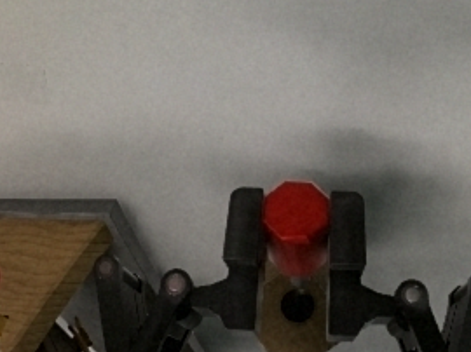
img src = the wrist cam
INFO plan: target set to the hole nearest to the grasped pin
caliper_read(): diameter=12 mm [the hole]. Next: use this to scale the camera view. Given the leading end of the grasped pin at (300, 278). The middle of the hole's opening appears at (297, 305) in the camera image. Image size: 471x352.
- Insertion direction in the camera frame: [0.06, 0.31, 0.95]
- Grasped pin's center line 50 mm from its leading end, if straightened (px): (278, 249)
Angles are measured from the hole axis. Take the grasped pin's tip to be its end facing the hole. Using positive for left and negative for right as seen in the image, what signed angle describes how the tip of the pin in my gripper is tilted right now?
5°
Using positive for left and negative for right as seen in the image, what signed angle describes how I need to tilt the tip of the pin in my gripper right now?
-5°
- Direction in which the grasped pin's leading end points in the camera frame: [-0.02, 0.46, 0.89]
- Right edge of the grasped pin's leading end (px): (309, 279)
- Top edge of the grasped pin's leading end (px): (300, 269)
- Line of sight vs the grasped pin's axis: 17 degrees
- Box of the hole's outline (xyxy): [280, 288, 314, 322]
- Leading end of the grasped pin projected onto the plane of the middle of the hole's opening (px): (301, 280)
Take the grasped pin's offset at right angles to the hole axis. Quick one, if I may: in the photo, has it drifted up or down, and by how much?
Up, 8.8 mm
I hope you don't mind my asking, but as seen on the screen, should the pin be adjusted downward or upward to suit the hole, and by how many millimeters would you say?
Downward, 8.8 mm
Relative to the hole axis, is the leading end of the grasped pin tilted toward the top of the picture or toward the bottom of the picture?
Down
